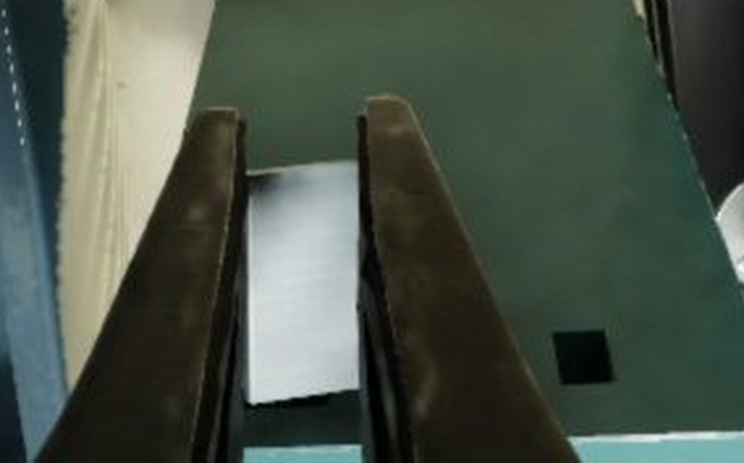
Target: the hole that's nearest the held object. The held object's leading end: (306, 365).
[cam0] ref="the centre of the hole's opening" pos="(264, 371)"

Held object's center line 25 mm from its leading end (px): (305, 156)
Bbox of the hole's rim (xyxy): [191, 333, 333, 411]
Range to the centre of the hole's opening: 12.9 cm
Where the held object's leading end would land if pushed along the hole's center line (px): (311, 388)

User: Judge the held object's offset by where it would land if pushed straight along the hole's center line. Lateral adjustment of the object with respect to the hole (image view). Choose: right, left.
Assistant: Left

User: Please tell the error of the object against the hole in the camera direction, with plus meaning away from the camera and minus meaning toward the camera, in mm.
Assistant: -3.5 mm

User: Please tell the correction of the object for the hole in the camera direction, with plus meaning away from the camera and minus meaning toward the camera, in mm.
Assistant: +3.5 mm

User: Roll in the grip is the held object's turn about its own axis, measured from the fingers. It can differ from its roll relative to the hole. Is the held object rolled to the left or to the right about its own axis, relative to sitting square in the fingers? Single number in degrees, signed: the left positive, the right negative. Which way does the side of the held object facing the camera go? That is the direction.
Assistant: -9

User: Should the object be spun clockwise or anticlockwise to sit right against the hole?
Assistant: clockwise

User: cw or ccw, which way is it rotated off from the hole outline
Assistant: ccw
